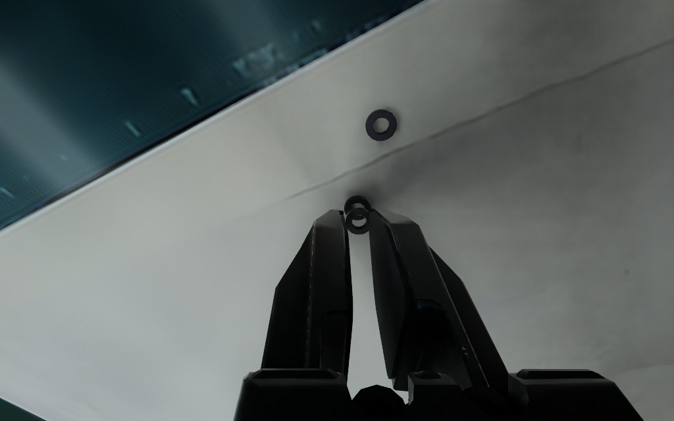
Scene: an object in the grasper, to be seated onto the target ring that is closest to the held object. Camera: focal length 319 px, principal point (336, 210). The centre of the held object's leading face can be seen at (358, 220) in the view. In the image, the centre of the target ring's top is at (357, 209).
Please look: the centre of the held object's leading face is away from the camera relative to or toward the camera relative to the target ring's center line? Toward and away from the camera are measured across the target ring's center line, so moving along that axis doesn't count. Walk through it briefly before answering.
Leading end at (358, 220), target ring at (357, 209)
Gap along the axis ≈ 3.5 mm
Pushed straight on, it lands at (358, 214)
Its miss has a component of 4.9 px away from the camera
Scale that way ≈ 2.37 px/mm
Offset = 4.9 / 2.37 = 2.1 mm
Final answer: away
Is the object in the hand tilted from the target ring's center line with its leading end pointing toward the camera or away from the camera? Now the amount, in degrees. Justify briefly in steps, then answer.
Leading end at (358, 220)
10 mm back along its center line: (361, 232)
If it were straight, that would be at (360, 237)
The difference has a component of 4.6 px toward the camera
At about 2.52 px/mm, that's 4.6 / 2.52 = 1.8 mm
Its rear end leans asin(1.8 / 10) = 10° that way, so its leading end points away from the camera
Final answer: away, 10°
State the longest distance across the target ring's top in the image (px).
27 px
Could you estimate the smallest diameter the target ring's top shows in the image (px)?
23 px
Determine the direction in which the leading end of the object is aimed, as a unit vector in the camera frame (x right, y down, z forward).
[-0.01, -0.37, 0.93]
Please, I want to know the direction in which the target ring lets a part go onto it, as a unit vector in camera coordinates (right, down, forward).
[0.00, -0.53, 0.85]
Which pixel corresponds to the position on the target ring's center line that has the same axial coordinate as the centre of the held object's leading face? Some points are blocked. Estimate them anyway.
(358, 215)
